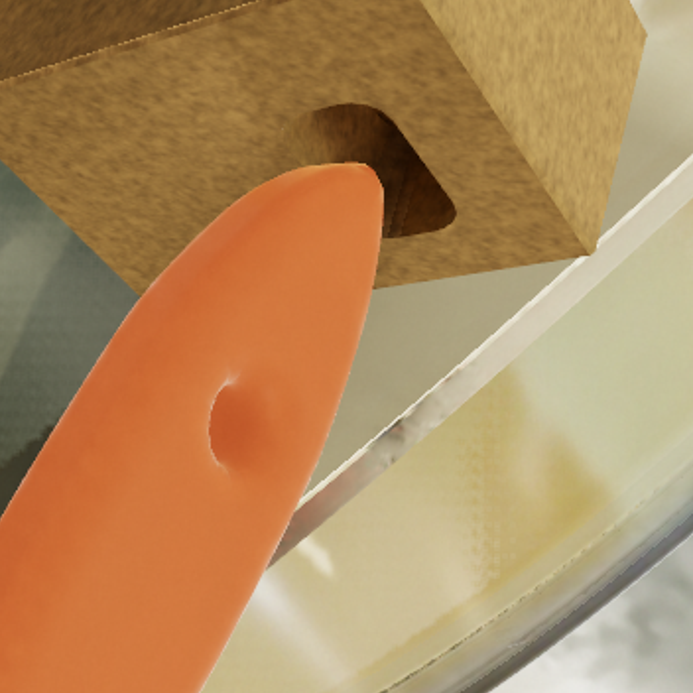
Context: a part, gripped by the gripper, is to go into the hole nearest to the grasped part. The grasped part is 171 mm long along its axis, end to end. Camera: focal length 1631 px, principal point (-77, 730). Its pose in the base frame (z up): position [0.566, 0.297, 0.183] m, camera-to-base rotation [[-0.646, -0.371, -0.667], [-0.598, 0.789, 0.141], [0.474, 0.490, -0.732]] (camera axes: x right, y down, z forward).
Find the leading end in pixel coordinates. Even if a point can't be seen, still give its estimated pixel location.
(348, 174)
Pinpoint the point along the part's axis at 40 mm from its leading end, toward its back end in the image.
(127, 567)
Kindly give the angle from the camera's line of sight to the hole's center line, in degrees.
55°
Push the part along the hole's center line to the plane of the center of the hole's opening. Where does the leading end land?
(355, 148)
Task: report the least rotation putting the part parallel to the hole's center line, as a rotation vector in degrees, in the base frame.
[8, -4, 8]
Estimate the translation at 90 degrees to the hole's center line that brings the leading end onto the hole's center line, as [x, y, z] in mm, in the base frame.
[-3.5, 0.2, -0.5]
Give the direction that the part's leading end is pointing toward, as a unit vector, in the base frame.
[-0.16, -0.92, -0.35]
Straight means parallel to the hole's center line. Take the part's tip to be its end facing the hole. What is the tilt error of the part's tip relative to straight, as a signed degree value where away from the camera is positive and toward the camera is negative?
+2°
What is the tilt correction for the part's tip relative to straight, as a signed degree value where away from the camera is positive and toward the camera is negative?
-2°
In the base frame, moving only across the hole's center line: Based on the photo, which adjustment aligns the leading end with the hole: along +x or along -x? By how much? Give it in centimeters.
-x, 0.35 cm
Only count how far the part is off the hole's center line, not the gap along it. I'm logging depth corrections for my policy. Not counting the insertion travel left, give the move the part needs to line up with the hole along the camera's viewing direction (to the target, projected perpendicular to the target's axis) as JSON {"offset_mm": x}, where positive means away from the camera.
{"offset_mm": 3.1}
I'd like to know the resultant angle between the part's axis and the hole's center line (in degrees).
12°
